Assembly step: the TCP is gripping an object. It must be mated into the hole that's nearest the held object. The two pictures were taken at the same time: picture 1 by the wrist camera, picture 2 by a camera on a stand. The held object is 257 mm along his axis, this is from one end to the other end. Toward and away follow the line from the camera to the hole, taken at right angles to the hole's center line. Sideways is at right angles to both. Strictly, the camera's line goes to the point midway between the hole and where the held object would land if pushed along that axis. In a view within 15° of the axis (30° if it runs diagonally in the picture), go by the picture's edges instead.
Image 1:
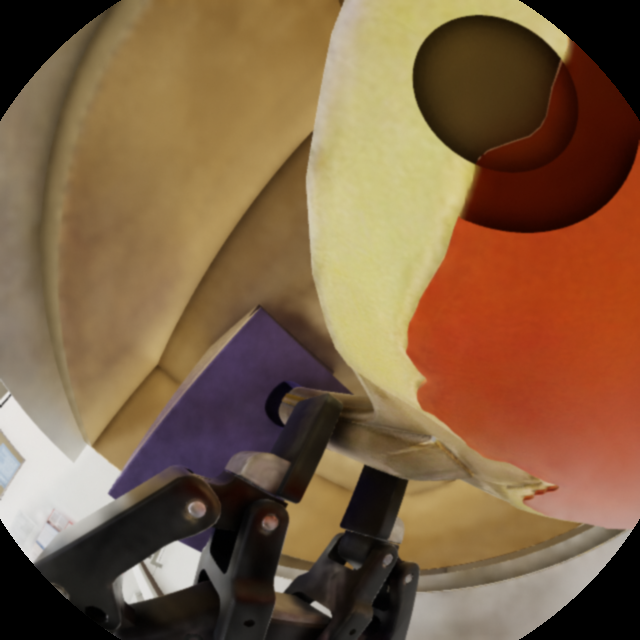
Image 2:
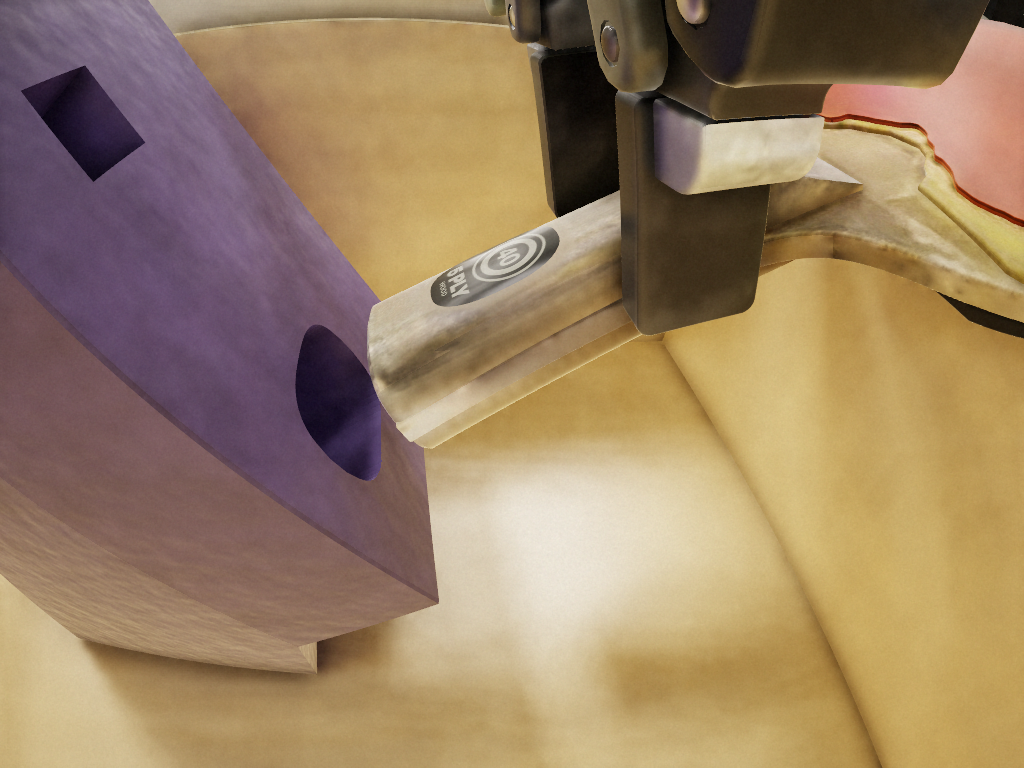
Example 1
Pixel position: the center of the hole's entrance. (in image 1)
(294, 409)

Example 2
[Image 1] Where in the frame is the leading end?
(305, 413)

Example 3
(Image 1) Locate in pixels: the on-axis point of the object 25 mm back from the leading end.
(326, 420)

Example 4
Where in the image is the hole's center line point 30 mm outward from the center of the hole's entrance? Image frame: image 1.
(314, 418)

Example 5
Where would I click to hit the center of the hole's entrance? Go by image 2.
(342, 398)

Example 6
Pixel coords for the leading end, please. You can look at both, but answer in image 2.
(396, 377)

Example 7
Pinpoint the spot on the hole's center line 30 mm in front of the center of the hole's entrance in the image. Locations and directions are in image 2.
(461, 334)

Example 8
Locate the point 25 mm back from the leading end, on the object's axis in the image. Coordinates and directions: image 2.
(504, 323)

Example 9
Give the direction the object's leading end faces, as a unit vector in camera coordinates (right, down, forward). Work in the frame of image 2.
[-0.89, 0.42, 0.16]

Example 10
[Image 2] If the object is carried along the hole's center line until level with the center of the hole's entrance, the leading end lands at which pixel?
(344, 405)

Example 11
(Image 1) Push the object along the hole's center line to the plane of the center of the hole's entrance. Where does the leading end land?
(296, 410)

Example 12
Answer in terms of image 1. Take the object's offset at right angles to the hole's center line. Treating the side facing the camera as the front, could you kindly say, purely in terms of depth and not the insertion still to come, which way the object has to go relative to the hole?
Toward the front

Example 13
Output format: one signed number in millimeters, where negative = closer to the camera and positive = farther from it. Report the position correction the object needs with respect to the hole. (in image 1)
-1.7

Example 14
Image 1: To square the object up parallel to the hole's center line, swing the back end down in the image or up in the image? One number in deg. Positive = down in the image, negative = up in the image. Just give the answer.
+2

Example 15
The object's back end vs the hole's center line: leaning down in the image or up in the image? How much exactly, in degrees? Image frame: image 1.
2 degrees up

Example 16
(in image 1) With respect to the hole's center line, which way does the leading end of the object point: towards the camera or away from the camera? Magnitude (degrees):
0 degrees

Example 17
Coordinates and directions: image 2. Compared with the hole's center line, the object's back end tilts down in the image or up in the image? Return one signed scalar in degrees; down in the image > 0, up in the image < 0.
+1
